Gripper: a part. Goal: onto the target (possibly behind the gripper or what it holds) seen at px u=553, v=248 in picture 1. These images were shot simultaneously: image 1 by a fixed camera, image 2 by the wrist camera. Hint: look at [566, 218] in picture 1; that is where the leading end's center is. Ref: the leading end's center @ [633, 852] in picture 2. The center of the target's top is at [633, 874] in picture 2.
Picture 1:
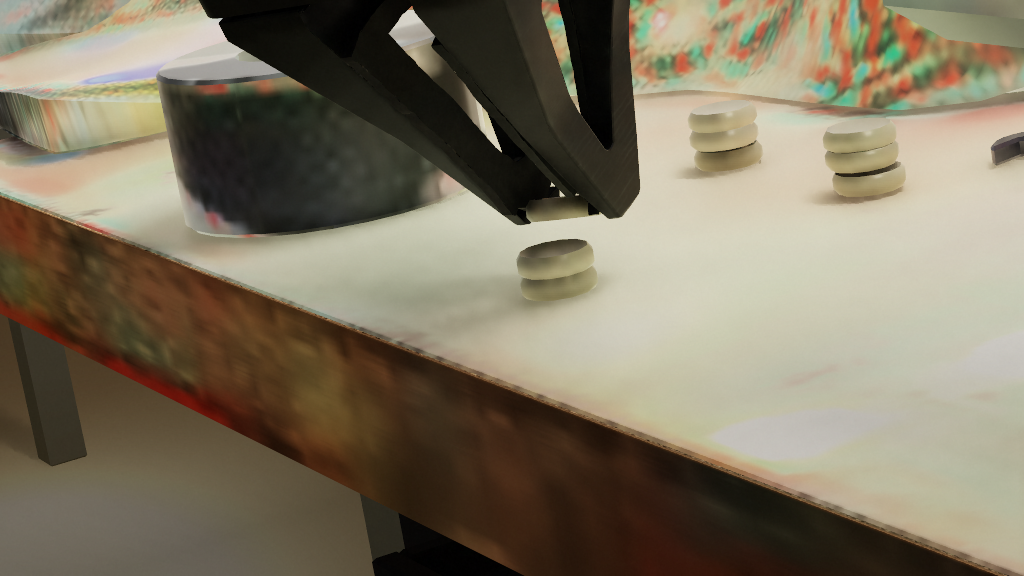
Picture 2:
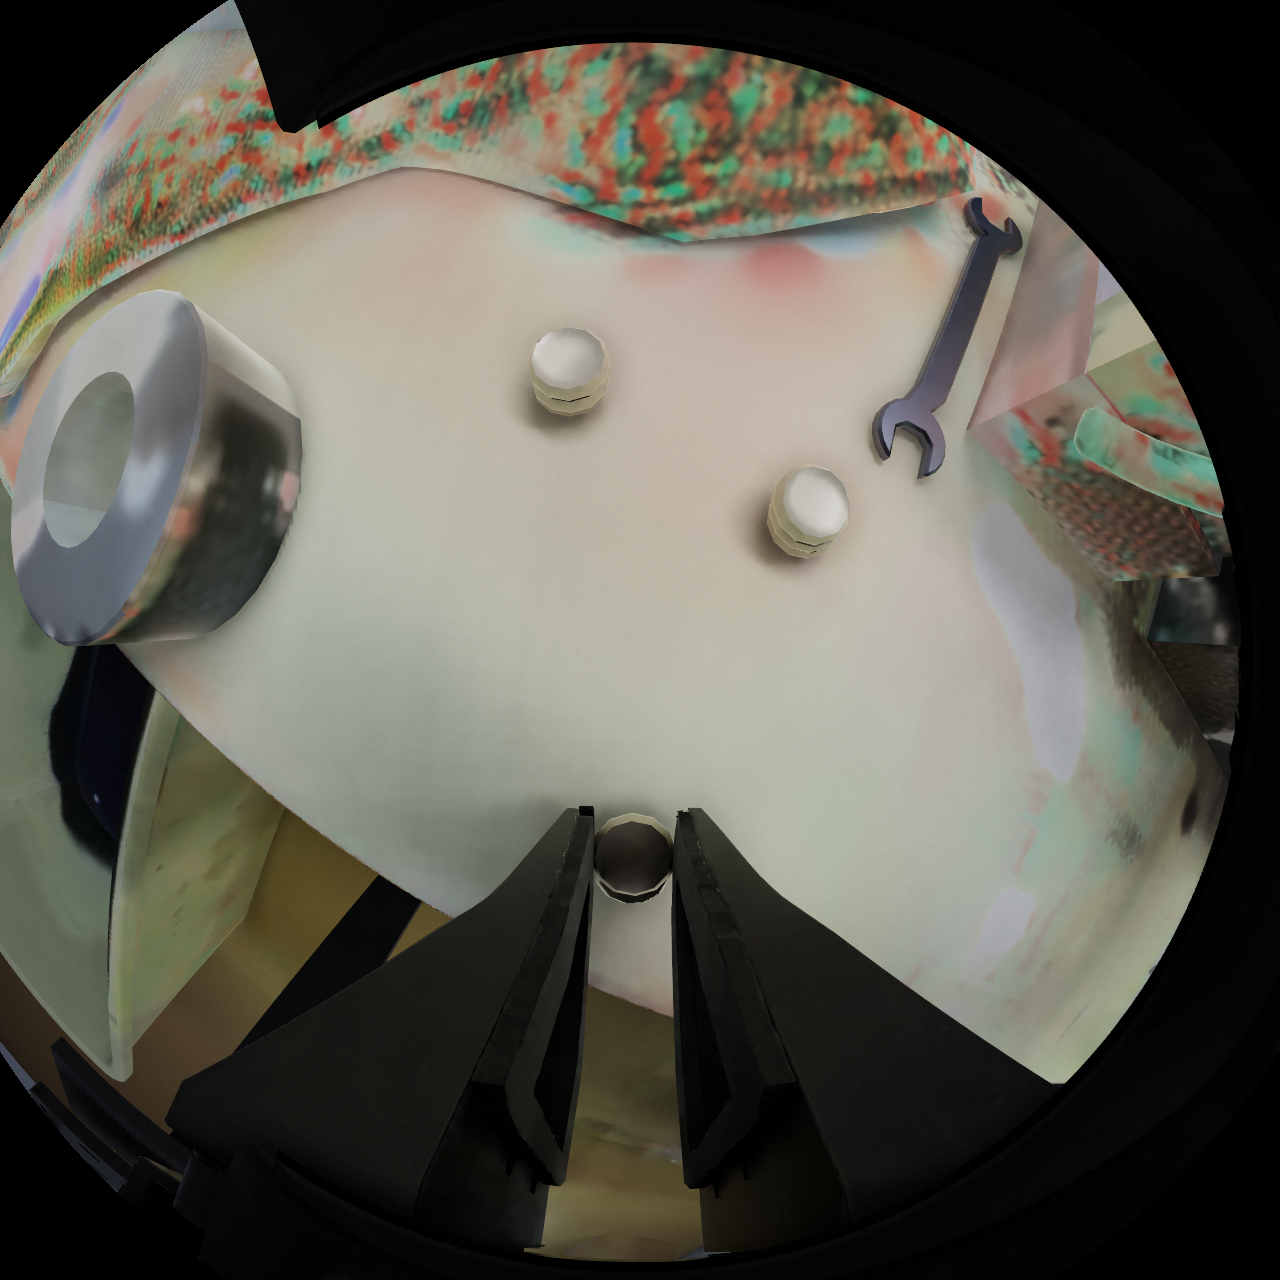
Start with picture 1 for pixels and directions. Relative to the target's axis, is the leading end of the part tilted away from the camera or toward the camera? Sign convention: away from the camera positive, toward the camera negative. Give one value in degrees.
-11.4
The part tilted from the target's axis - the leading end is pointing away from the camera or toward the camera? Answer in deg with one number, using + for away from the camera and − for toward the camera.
-11.4
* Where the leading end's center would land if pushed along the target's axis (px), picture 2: [631, 843]
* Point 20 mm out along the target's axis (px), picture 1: [537, 154]
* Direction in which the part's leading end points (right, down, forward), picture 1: [0.11, 0.99, 0.04]
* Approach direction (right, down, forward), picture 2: [-0.07, -0.04, 1.00]
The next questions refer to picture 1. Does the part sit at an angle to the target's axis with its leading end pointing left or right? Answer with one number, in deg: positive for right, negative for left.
-3.3
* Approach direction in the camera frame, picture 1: [0.17, 0.96, 0.24]
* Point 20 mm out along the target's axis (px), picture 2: [640, 926]
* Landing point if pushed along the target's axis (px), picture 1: [570, 238]
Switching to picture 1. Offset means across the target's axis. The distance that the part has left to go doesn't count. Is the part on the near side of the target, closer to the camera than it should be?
No
